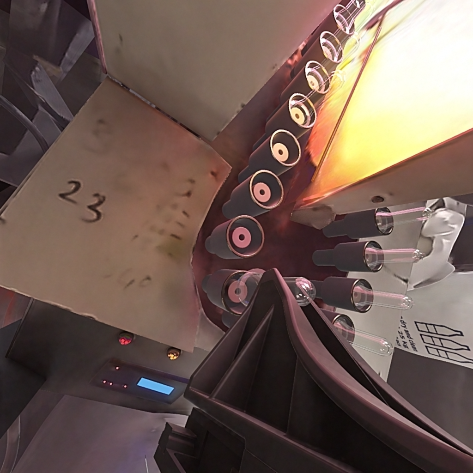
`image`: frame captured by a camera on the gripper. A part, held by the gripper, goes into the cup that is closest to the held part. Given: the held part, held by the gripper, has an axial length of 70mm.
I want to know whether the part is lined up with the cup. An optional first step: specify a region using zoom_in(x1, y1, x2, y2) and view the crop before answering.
zoom_in(200, 220, 330, 350)
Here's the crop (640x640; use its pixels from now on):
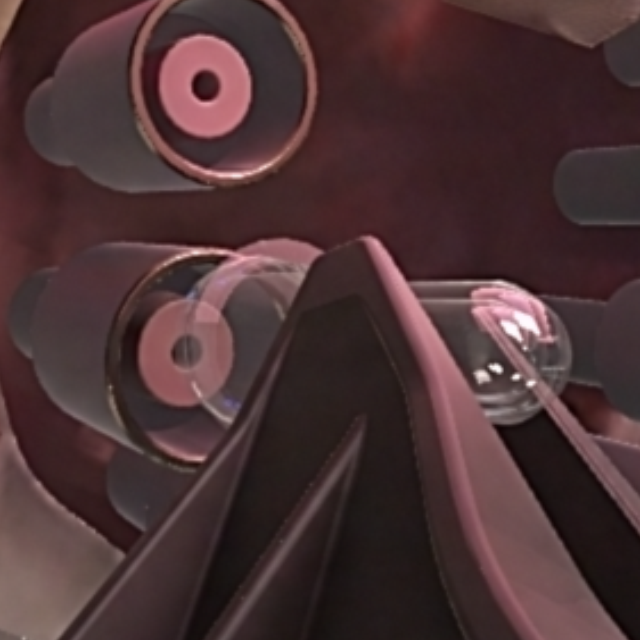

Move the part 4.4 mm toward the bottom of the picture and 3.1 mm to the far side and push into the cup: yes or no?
No. Swing the part's tail end 5 degrees toward the bottom of the picture, pivoting on its leading end. Then make that move, and push it straight in.

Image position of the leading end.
(243, 341)

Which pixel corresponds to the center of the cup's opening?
(208, 359)

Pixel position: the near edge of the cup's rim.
(123, 337)

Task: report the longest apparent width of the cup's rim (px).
195

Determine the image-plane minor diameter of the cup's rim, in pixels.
169

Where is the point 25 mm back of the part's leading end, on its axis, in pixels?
(326, 344)

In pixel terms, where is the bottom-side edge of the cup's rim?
(184, 456)

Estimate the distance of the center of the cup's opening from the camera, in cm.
19.3 cm

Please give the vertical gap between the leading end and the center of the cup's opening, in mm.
16.6

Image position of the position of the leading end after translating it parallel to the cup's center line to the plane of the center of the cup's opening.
(199, 330)

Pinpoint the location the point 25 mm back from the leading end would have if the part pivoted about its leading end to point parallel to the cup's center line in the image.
(326, 360)

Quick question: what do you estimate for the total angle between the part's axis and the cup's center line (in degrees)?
5
